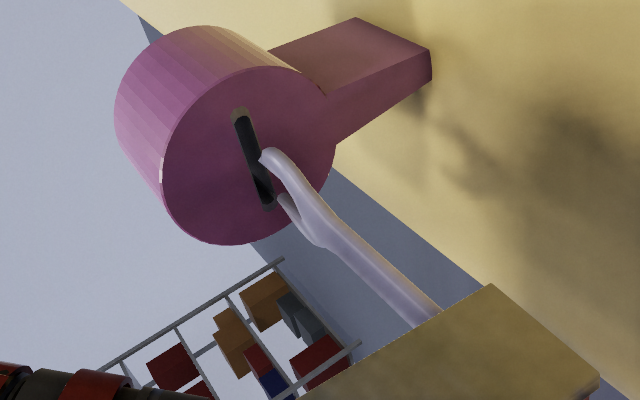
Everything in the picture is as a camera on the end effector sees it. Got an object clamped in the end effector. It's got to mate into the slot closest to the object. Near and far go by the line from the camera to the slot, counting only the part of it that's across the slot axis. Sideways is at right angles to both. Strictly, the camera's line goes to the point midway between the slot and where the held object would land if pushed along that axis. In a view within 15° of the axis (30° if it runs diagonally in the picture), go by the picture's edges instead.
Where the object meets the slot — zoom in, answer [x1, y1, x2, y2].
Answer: [120, 10, 510, 400]
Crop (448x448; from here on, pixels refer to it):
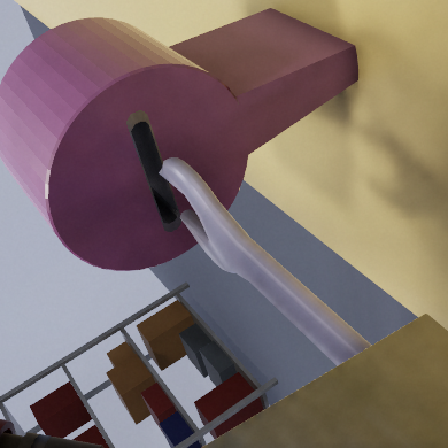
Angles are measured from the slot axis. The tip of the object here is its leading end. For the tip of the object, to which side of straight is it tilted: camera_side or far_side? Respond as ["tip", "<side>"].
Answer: ["tip", "far_side"]
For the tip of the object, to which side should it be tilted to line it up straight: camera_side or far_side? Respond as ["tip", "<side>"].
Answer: ["tip", "camera_side"]
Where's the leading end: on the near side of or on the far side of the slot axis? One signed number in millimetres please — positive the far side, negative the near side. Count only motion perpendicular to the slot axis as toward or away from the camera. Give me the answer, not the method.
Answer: 4.4
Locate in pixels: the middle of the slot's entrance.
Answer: (156, 175)
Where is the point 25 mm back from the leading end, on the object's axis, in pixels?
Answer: (220, 233)
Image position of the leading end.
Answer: (173, 189)
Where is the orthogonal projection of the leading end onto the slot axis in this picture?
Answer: (163, 181)
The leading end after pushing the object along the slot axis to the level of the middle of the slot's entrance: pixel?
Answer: (166, 183)
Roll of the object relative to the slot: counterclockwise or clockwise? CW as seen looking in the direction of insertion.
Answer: Counterclockwise
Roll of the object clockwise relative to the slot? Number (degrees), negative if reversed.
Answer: -4
